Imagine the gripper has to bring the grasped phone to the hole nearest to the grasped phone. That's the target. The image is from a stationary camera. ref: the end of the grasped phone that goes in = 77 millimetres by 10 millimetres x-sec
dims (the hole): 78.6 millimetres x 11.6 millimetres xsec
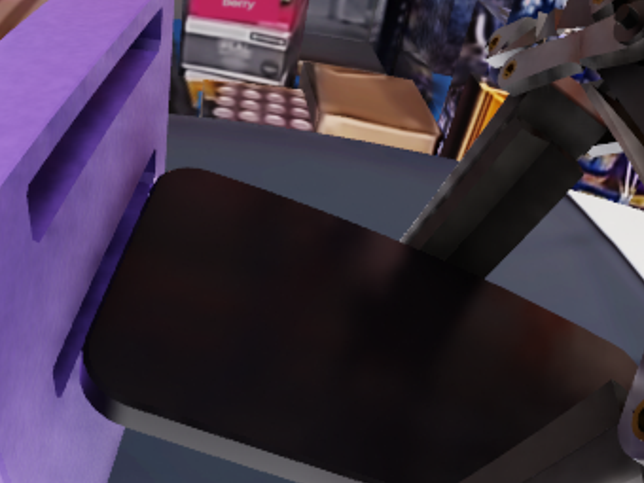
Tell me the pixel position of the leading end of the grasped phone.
[121, 259]

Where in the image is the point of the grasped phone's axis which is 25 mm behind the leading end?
[228, 295]

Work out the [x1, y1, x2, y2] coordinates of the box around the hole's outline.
[51, 145, 156, 405]

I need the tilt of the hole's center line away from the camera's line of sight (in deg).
77

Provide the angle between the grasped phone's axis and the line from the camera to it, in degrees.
84

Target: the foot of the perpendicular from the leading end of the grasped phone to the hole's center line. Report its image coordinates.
[125, 255]

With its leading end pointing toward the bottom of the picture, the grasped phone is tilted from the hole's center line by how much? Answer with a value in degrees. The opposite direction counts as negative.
-7

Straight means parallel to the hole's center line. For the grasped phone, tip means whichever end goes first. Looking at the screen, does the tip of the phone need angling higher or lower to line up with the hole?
Lower

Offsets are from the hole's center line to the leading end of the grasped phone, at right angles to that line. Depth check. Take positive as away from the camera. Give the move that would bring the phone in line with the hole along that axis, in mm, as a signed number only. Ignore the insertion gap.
+3.1

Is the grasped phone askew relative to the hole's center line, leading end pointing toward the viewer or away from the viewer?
Toward

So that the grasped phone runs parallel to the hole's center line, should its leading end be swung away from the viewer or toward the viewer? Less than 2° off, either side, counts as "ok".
Away

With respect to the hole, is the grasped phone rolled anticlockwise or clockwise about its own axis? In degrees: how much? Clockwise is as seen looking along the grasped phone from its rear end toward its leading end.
0°

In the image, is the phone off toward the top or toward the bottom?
Bottom

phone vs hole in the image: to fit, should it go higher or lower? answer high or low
high

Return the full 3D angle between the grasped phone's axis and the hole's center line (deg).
9
